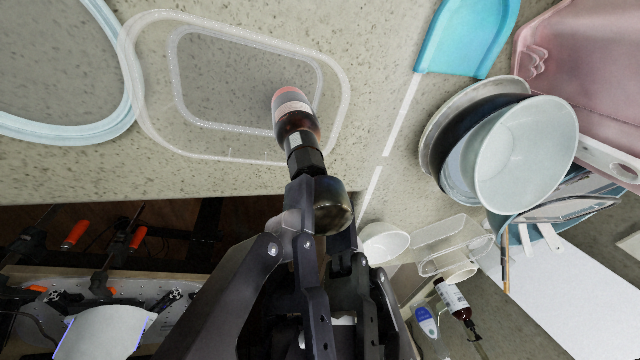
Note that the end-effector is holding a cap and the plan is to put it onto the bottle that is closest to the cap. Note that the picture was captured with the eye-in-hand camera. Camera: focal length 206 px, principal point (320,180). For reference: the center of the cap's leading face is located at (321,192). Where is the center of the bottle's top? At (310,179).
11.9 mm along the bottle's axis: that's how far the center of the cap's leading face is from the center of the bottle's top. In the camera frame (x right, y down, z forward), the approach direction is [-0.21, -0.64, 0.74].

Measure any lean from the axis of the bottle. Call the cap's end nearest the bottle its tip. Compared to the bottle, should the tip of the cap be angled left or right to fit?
Left.

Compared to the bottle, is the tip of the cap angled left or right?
Right.

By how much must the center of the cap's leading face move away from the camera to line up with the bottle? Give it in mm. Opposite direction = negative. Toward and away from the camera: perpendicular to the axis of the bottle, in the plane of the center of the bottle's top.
-4

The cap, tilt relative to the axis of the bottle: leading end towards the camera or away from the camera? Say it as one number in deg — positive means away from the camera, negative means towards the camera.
-2

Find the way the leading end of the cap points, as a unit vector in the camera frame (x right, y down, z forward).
[-0.17, -0.68, 0.71]

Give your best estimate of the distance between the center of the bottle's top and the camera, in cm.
15.0 cm

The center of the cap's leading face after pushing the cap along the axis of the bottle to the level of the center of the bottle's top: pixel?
(317,181)

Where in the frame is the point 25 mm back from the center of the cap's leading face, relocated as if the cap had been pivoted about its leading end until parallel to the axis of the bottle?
(329,220)
